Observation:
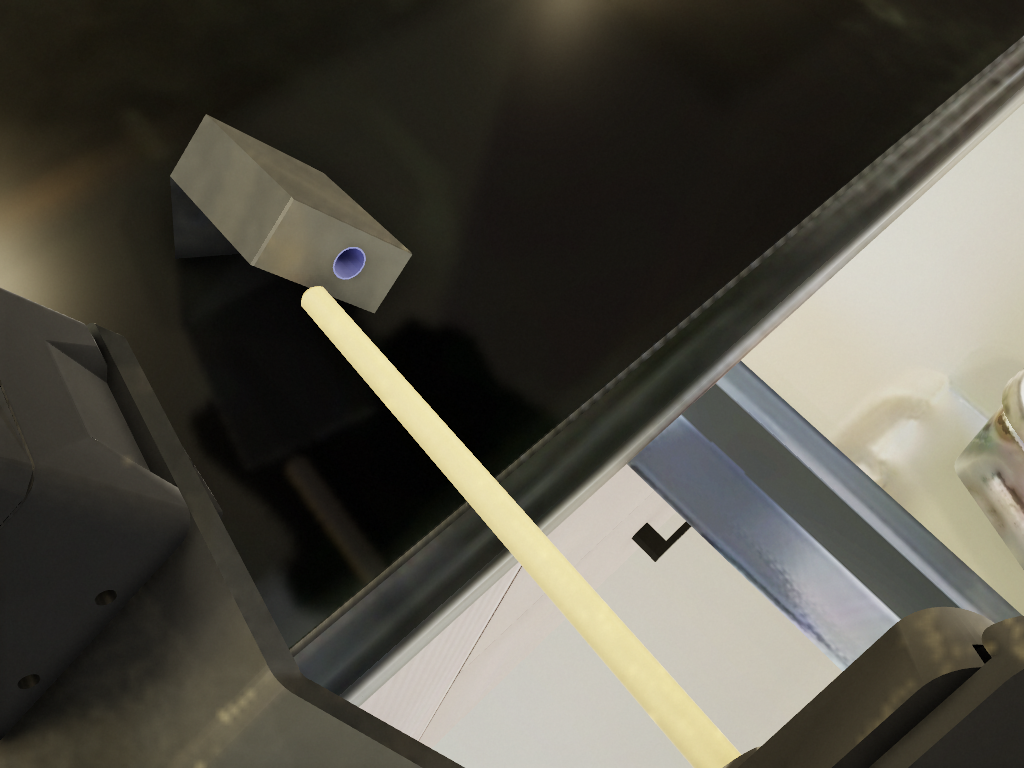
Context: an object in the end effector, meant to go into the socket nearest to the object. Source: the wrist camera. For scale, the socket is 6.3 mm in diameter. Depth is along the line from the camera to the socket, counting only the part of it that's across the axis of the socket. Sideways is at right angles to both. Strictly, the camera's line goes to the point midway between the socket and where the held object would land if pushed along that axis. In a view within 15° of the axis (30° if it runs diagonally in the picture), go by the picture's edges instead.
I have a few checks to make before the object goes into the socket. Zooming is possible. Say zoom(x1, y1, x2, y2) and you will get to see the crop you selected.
zoom(230, 230, 420, 420)
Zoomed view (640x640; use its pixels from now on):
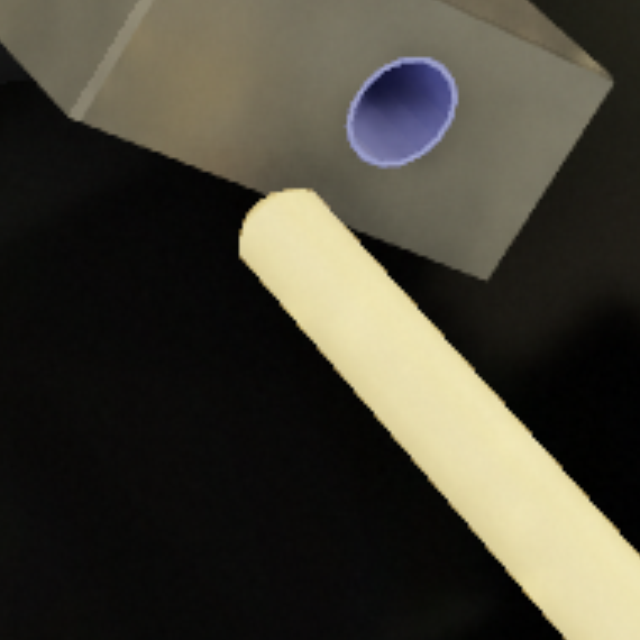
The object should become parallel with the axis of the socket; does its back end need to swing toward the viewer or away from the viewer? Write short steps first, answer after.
If it were straight, the object would be seen about 42° from end-on
It's seen about 60° from end-on
Its back end leans 60 - 42 = 18° away from the viewer, so its leading end points toward the viewer
=> toward
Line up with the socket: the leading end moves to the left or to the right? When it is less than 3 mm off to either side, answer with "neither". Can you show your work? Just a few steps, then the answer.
Leading end at [268, 214], socket at [402, 112]
Gap along the axis ≈ 2.8 mm
Pushed straight in, it lands at [245, 189]
Its miss has a component of 166.4 px to the left
Scale that way ≈ 17.88 px/mm
Offset = 166.4 / 17.88 = 9.3 mm
=> right
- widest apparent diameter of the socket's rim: 111 px
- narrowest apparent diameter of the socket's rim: 83 px
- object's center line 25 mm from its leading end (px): [541, 527]
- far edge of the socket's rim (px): [431, 142]
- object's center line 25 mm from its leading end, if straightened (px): [495, 454]
